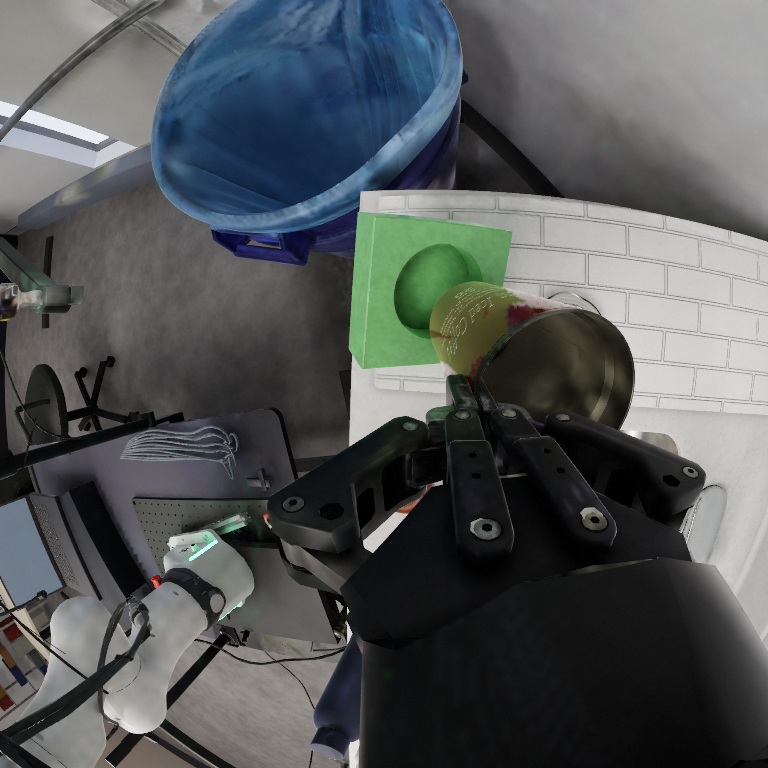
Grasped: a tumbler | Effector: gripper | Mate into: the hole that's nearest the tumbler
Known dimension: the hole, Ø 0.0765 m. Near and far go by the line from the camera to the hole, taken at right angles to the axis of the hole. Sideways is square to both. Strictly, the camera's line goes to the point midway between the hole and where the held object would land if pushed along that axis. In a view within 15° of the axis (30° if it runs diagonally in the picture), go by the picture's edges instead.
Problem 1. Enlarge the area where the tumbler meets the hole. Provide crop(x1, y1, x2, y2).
crop(300, 160, 720, 580)
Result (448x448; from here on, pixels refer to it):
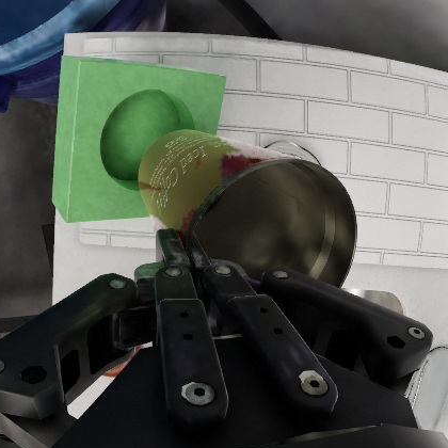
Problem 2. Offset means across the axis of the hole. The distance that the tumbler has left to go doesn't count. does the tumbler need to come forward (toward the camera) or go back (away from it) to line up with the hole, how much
forward, 31 mm
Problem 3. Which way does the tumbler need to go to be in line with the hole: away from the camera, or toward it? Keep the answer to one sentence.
It needs to go toward the camera.
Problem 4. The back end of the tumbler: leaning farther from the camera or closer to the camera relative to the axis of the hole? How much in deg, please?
closer, 17 degrees
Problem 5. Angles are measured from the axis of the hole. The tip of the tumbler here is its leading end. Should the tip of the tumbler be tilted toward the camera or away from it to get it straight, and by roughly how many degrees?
Toward the camera, 17°
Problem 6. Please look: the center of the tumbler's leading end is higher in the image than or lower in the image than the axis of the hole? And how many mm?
lower, 8 mm
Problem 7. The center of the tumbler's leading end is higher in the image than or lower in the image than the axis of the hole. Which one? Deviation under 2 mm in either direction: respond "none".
lower
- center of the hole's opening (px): (150, 141)
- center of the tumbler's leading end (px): (184, 176)
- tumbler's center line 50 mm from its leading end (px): (207, 196)
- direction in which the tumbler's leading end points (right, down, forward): [-0.07, -0.39, 0.92]
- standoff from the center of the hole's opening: 16 mm
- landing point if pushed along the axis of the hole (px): (173, 168)
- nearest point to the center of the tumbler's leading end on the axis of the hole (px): (160, 148)
